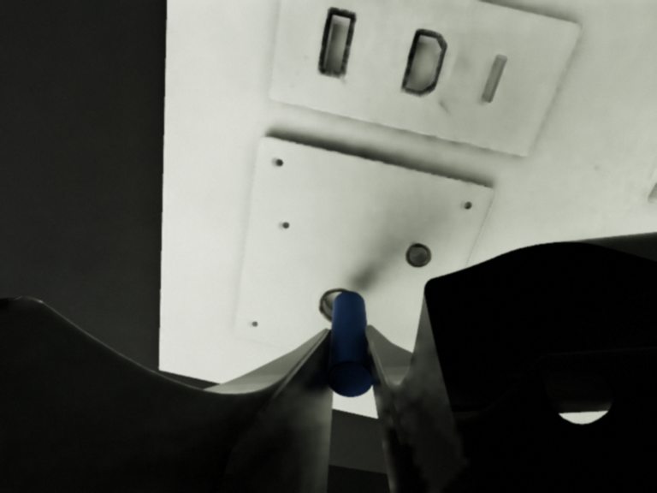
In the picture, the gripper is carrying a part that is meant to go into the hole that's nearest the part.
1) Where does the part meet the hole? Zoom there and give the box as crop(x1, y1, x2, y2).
crop(260, 240, 440, 420)
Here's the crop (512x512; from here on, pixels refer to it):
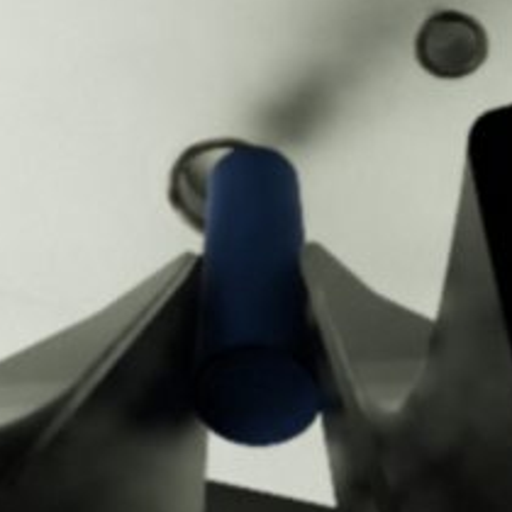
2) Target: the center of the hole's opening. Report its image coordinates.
(224, 188)
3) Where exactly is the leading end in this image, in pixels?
(253, 184)
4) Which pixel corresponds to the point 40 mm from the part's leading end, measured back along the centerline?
(255, 345)
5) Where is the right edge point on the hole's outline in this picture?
(270, 191)
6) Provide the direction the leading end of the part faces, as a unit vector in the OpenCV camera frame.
[0.06, -0.34, 0.94]
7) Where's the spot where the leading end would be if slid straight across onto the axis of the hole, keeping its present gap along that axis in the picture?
(222, 222)
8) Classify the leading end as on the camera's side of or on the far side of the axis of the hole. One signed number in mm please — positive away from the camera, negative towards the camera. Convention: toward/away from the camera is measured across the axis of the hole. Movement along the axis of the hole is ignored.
-8.0
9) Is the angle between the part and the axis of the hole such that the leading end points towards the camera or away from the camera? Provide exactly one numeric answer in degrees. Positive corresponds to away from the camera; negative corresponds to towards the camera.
-0.5
